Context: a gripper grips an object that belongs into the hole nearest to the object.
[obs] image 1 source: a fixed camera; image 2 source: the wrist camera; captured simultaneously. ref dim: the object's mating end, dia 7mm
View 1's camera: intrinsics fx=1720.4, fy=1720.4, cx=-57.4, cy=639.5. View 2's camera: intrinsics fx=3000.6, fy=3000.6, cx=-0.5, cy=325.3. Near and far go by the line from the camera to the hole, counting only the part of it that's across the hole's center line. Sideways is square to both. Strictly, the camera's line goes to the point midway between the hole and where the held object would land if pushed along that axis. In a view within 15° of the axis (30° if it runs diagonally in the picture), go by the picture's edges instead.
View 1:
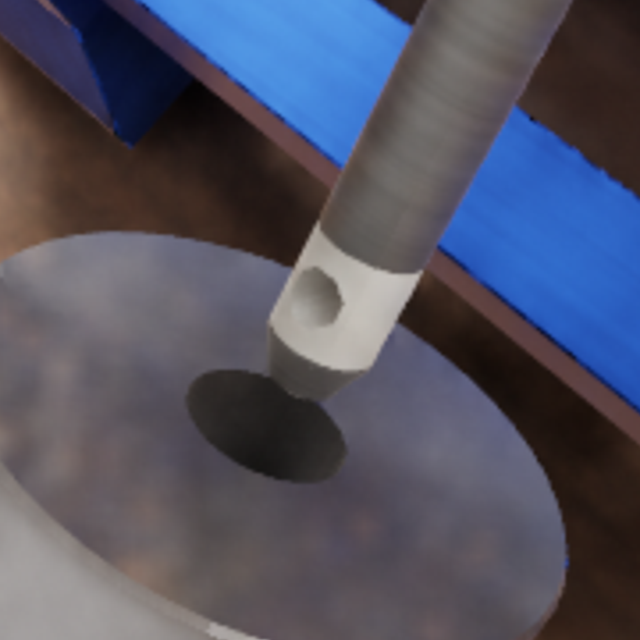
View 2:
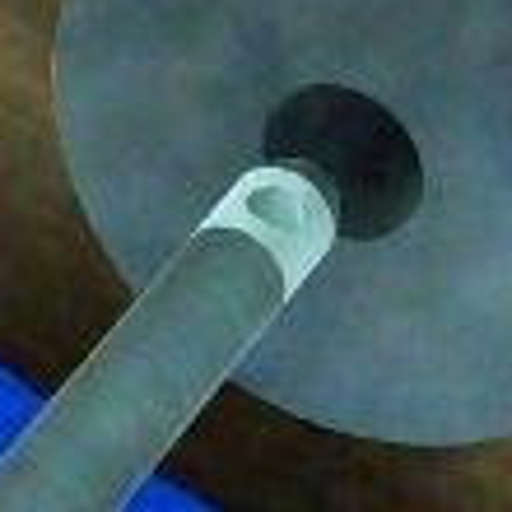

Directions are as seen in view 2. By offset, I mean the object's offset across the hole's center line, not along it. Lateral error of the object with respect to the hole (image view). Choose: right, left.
Left

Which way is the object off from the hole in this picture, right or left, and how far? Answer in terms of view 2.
Left, 0.6 mm

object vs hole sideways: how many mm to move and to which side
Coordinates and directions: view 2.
0.6 mm, right

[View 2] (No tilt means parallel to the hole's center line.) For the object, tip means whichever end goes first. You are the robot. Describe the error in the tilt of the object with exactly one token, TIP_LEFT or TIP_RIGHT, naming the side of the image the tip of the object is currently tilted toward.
TIP_LEFT
